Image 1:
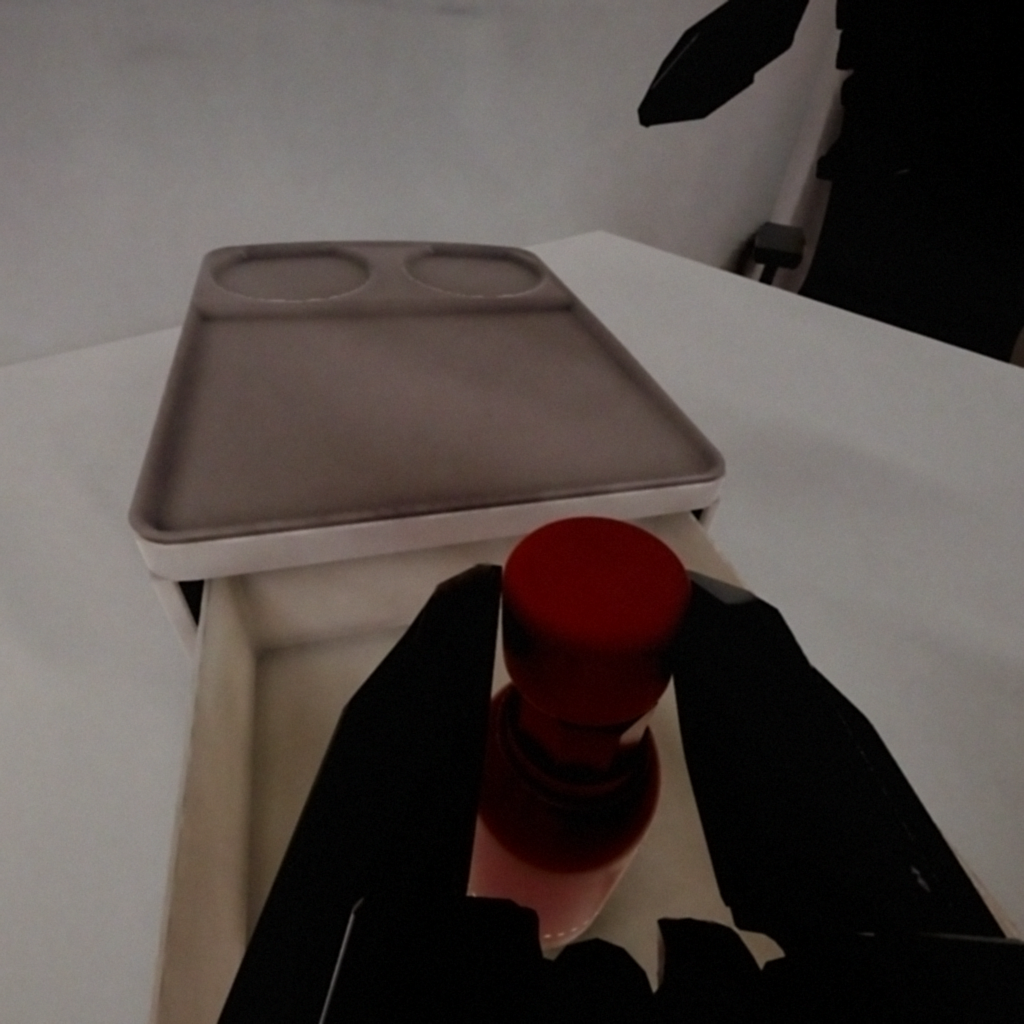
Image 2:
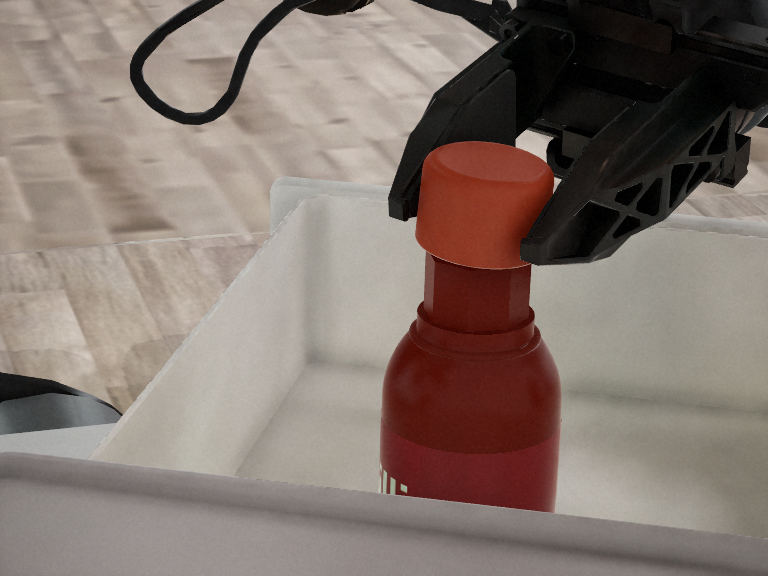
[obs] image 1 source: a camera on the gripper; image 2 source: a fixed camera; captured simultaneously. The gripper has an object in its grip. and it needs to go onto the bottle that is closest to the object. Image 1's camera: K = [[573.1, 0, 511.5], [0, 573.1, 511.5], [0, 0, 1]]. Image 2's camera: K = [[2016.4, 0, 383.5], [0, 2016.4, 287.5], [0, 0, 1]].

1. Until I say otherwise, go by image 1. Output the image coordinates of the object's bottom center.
(586, 649)

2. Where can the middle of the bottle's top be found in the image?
(591, 670)

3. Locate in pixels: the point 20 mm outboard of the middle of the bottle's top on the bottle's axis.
(614, 598)

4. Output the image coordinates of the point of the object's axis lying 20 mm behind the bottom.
(597, 572)

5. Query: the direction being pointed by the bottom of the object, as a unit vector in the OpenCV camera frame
[0.00, 0.77, 0.64]

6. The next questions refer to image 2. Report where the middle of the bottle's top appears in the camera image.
(477, 252)

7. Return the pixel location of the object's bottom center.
(479, 242)

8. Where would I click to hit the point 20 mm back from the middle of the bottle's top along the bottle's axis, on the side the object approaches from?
(481, 171)

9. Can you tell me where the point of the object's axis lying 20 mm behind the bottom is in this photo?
(489, 162)

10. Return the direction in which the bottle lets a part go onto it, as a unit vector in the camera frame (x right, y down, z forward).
[-0.03, 0.93, 0.36]

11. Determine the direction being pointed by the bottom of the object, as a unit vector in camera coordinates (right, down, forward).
[-0.10, 0.91, 0.41]

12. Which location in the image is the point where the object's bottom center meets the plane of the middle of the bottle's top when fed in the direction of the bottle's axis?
(479, 256)

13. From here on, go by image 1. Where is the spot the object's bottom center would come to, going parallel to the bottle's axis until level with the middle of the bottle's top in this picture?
(583, 660)

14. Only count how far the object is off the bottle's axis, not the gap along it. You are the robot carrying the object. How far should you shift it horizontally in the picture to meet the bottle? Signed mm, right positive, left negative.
+2.0 mm

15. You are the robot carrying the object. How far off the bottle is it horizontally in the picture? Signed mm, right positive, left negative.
-2.0 mm

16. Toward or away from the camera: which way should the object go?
Toward the camera

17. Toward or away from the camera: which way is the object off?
Away from the camera

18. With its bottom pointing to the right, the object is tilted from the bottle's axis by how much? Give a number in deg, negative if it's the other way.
5

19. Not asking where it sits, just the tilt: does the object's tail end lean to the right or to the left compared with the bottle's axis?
left

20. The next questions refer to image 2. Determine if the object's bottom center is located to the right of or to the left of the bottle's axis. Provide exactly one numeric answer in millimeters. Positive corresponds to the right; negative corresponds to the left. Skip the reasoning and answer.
0.3

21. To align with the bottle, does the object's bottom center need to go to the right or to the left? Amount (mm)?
left, 0.3 mm
